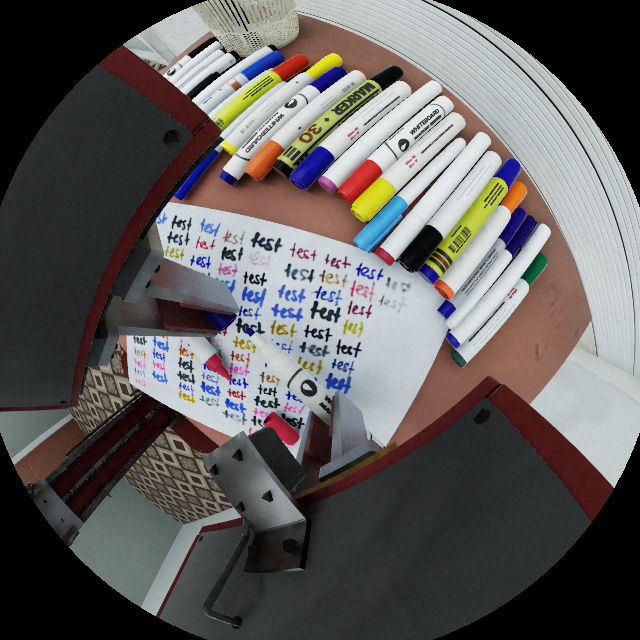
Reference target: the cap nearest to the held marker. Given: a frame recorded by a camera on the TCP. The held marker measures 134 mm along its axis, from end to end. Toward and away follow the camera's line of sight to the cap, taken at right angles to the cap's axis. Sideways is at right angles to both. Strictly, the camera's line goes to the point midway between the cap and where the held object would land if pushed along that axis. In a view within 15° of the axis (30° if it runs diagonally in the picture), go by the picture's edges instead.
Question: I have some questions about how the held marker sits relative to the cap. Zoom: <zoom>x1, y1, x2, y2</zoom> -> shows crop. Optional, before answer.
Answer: <zoom>200, 270, 300, 370</zoom>
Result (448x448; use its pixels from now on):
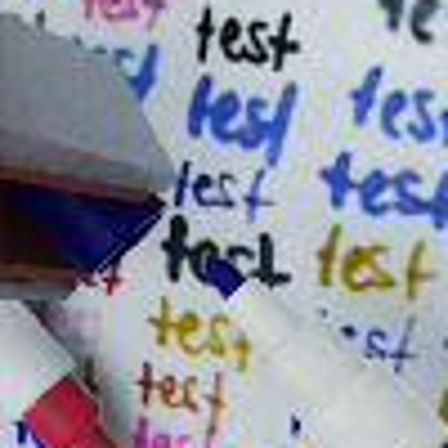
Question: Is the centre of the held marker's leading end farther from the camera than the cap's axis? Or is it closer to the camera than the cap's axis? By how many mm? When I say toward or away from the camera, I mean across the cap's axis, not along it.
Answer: Hard to tell from this view: probably between 27.0 mm closer and 2.0 mm closer. A closer look or another angle would help.
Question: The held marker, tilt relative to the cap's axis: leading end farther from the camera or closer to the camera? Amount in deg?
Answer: farther, 4°
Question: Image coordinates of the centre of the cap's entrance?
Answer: (130, 243)
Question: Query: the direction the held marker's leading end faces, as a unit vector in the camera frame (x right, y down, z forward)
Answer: [-0.68, -0.73, -0.08]
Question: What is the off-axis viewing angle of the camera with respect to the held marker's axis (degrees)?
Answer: 83°
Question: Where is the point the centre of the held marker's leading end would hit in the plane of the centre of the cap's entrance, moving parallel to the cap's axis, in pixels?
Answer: (162, 207)
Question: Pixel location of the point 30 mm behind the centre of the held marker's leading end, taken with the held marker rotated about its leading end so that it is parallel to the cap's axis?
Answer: (350, 409)
